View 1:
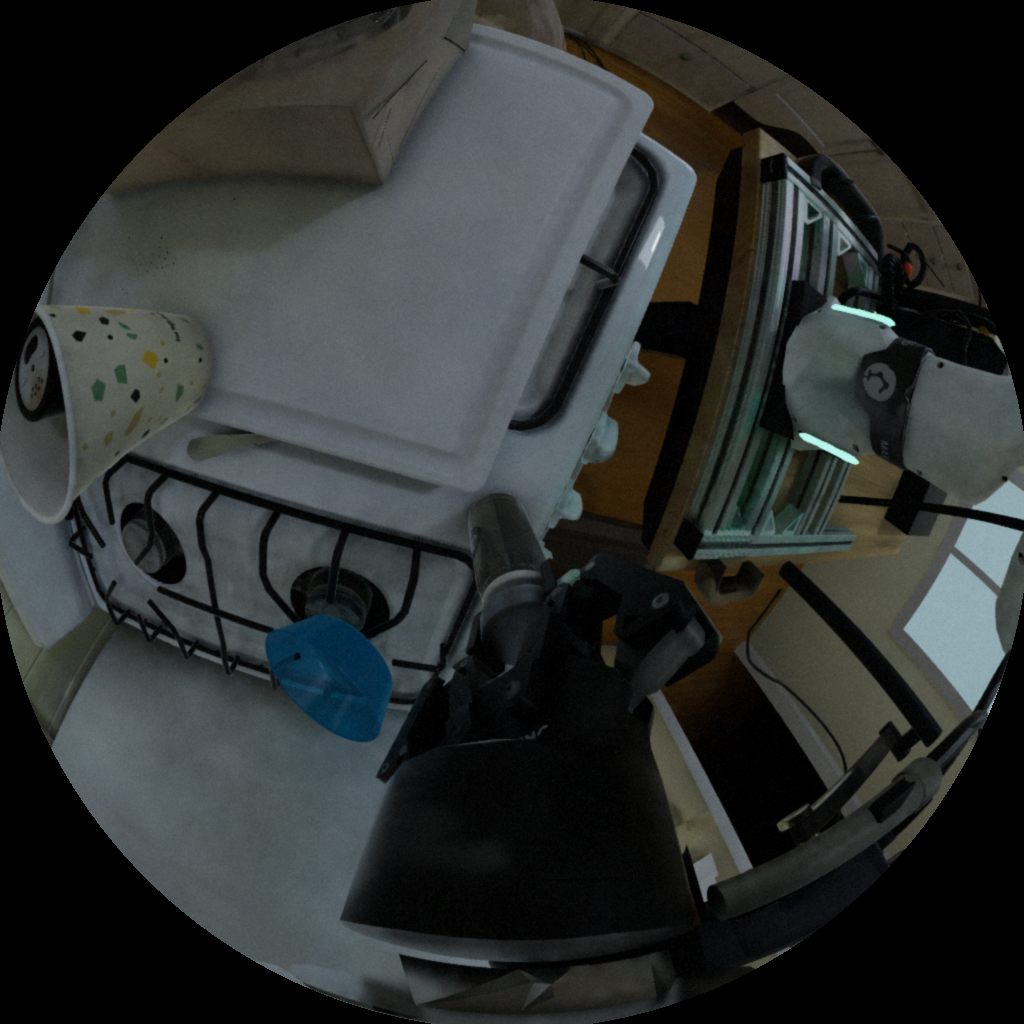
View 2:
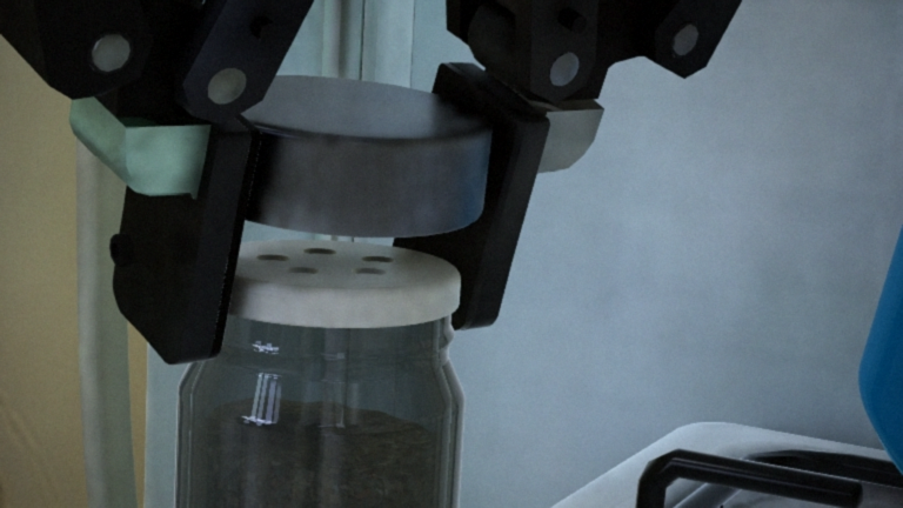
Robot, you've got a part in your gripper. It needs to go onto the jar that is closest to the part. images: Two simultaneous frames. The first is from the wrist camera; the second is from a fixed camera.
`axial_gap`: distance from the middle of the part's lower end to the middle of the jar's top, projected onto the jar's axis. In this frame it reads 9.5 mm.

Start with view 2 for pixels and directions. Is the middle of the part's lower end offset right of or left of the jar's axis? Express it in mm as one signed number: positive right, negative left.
+0.5
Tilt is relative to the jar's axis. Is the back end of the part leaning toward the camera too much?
Yes
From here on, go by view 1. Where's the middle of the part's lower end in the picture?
(523, 618)
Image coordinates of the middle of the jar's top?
(520, 605)
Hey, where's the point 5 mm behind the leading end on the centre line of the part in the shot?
(524, 624)
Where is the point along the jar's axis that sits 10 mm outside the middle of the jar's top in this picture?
(524, 618)
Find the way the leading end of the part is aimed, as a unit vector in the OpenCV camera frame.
[-0.11, -0.41, 0.91]
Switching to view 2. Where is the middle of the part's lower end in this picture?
(334, 197)
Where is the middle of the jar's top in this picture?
(328, 261)
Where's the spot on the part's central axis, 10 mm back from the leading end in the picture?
(341, 131)
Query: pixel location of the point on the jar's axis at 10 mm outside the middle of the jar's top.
(331, 194)
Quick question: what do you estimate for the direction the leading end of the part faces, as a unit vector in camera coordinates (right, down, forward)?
[-0.11, 0.96, 0.27]
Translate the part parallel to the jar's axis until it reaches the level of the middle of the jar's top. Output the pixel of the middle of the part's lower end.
(332, 261)
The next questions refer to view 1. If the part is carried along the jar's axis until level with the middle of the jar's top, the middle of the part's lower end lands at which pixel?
(519, 605)
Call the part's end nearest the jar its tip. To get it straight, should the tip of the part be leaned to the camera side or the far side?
Lean it 5° to the camera side.
